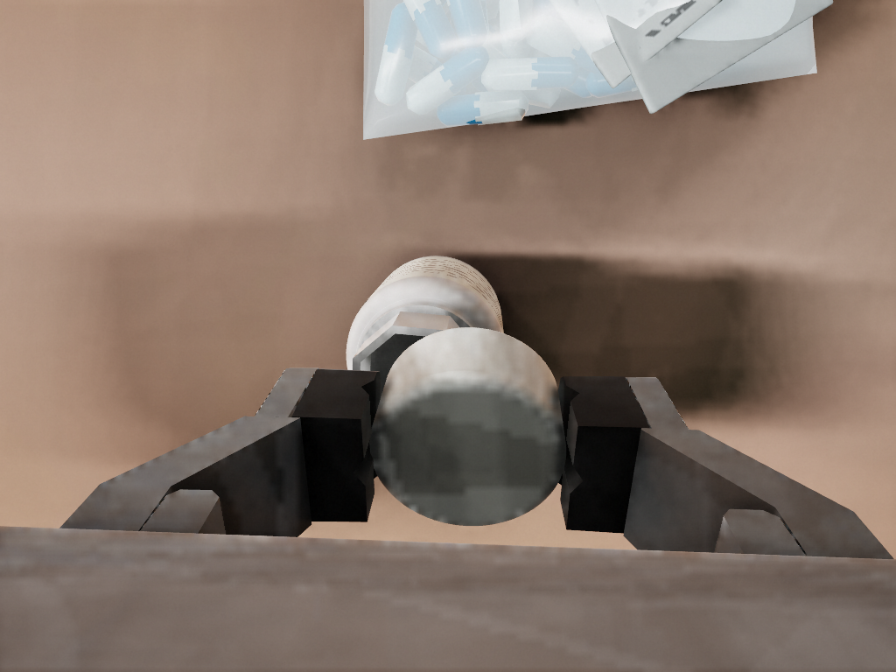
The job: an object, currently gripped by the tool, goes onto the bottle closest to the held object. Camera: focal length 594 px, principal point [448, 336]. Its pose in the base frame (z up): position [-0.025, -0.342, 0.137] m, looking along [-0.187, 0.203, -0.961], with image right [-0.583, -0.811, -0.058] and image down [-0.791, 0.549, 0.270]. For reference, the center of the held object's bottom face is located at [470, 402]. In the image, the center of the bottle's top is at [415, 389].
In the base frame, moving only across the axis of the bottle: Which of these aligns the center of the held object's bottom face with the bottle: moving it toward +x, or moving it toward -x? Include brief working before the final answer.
Move to the right ≈ -9.8 mm, along [-0.71, -0.70, 0.00]
Move further from the camera ≈ 1.1 mm, along [-0.70, 0.71, 0.00]
x: -9.8 × -0.71 + 1.1 × -0.7 = 6.2 mm
Answer: +x
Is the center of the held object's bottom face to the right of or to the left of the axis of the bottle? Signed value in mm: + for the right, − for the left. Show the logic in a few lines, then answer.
Leading end at [470, 402], bottle at [415, 389]
Gap along the axis ≈ 4.1 mm
Pushed straight on, it lands at [471, 393]
Its miss has a component of 55.9 px to the right
Scale that way ≈ 5.68 px/mm
Offset = 55.9 / 5.68 = 9.8 mm
Answer: +9.8
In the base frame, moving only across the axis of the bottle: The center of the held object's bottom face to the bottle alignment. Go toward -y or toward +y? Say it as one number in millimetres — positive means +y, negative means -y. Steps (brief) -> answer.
Move to the right ≈ -9.8 mm, along [-0.71, -0.70, 0.00]
Move further from the camera ≈ 1.1 mm, along [-0.70, 0.71, 0.00]
y: -9.8 × -0.7 + 1.1 × 0.71 = 7.6 mm
Answer: +7.6
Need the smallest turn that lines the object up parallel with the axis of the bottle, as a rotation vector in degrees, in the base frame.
[9, 11, 0]
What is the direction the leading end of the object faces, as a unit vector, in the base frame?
[0.19, -0.16, -0.97]
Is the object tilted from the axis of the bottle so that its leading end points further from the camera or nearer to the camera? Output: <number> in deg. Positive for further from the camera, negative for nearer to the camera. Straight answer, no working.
-14
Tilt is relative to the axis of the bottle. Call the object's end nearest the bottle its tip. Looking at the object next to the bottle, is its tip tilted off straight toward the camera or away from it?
Its tip is tilted off toward the camera.
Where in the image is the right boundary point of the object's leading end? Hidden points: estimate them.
[556, 417]
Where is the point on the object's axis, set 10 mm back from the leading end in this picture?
[467, 441]
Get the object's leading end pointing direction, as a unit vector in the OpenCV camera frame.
[0.08, -0.50, 0.86]
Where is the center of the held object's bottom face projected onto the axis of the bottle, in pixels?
[412, 398]
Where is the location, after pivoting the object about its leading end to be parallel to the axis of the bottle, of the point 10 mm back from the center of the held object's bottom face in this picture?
[469, 427]
